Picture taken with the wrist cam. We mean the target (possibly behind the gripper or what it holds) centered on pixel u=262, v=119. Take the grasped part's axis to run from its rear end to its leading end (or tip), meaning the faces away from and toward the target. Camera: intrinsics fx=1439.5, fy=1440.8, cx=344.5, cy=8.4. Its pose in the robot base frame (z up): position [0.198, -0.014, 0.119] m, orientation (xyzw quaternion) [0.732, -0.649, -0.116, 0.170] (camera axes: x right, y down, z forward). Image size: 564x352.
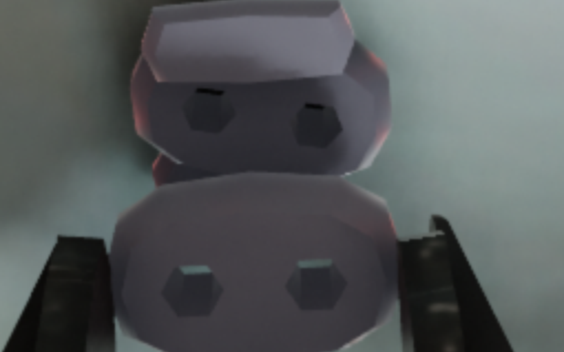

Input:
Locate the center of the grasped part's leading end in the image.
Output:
[255, 246]

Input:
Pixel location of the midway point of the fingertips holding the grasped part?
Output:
[254, 236]

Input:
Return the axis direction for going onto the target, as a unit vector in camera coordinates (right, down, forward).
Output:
[-0.05, -0.40, 0.92]

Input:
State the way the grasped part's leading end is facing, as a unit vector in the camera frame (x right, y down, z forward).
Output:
[-0.04, -0.26, 0.96]

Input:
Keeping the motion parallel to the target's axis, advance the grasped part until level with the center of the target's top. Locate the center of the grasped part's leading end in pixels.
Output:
[256, 175]

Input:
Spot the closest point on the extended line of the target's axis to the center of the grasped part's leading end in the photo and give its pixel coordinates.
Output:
[262, 186]

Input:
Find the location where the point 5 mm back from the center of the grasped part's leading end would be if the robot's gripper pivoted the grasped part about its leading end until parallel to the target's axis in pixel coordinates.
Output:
[255, 283]

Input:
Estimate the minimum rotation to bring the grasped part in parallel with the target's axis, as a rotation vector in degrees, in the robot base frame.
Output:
[1, -8, 0]

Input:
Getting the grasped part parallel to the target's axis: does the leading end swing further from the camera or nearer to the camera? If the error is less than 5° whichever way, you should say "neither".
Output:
nearer

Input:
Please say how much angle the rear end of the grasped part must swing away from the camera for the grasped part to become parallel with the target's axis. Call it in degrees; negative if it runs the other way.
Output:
8

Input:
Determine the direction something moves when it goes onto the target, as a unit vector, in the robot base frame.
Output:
[0.00, 0.00, -1.00]

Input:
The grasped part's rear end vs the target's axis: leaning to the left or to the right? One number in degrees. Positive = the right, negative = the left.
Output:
-1

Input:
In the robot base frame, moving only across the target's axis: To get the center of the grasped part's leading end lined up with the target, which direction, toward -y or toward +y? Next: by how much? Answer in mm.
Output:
0.1 mm +y

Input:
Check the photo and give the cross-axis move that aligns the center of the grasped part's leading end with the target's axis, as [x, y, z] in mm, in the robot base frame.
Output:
[5.4, 0.1, 0.0]

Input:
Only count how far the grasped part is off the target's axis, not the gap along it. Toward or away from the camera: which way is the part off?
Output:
Away from the camera
